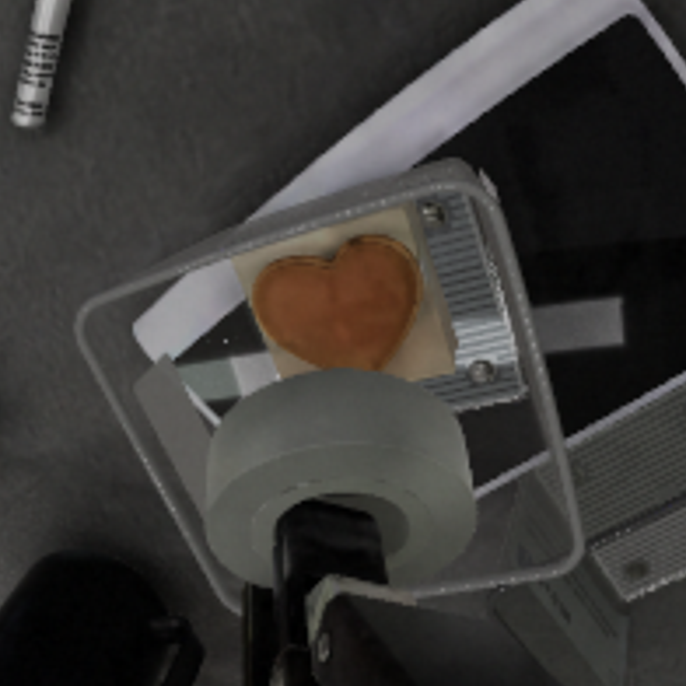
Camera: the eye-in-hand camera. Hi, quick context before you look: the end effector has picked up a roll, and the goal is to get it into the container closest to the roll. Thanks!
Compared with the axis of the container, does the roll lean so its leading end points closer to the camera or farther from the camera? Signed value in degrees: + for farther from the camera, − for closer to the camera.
-14

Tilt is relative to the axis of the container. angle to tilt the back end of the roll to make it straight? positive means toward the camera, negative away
+14°

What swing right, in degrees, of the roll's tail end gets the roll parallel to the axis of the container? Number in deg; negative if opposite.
-17

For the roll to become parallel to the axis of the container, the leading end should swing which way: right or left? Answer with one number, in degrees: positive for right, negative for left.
17

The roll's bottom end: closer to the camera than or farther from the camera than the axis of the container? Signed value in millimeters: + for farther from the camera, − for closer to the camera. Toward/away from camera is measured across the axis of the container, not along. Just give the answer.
-3.9

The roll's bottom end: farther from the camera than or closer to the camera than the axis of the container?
Closer

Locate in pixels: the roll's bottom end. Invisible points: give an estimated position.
x=337, y=459

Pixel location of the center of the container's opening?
x=334, y=442

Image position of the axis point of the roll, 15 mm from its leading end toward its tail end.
x=340, y=517

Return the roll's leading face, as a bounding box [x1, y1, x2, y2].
[208, 367, 463, 531]

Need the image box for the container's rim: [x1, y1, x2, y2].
[69, 181, 581, 618]

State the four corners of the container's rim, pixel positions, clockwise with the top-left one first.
x=69, y=317, x=480, y=181, x=581, y=568, x=236, y=618

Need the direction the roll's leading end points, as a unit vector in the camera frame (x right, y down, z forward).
[-0.01, -0.83, 0.56]

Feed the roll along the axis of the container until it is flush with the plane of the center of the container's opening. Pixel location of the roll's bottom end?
x=346, y=430
